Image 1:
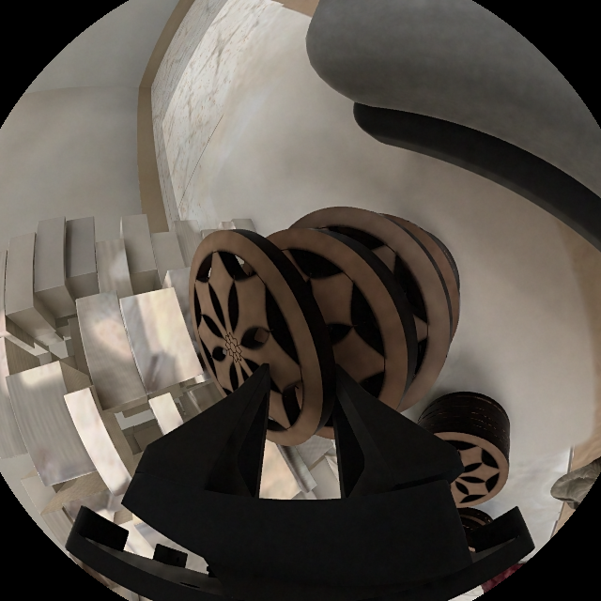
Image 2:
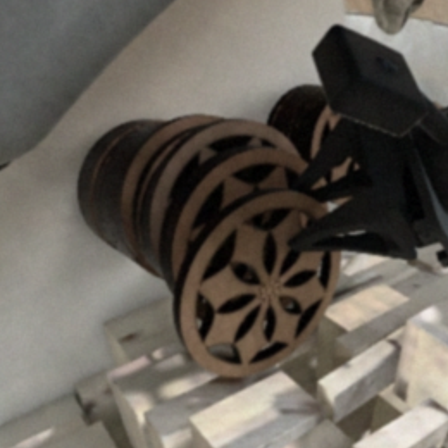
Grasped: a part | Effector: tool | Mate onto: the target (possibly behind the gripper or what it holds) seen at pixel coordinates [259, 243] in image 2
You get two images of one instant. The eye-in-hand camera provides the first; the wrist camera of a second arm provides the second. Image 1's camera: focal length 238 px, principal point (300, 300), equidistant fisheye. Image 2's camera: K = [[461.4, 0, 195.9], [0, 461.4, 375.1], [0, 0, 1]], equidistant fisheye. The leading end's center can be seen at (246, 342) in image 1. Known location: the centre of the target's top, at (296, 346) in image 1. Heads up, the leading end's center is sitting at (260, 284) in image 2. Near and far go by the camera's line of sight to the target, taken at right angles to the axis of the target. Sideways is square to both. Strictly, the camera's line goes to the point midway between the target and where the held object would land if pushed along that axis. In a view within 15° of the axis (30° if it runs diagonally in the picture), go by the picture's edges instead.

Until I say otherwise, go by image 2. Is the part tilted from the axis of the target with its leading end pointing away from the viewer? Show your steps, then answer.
If it were straight, the part would be seen about 45° from end-on
It's seen about 46° from end-on
Its tail end leans 46 - 45 = 1° away from the viewer, so its leading end points toward the viewer
Answer: No
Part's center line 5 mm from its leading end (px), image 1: (239, 345)
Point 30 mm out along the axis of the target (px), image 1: (256, 364)
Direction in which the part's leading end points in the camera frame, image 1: [0.69, -0.23, 0.69]
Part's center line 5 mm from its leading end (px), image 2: (265, 287)
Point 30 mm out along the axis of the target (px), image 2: (286, 258)
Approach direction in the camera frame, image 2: [-0.49, -0.52, 0.70]
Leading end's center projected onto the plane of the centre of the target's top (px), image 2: (244, 274)
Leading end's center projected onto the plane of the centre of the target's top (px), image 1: (270, 333)
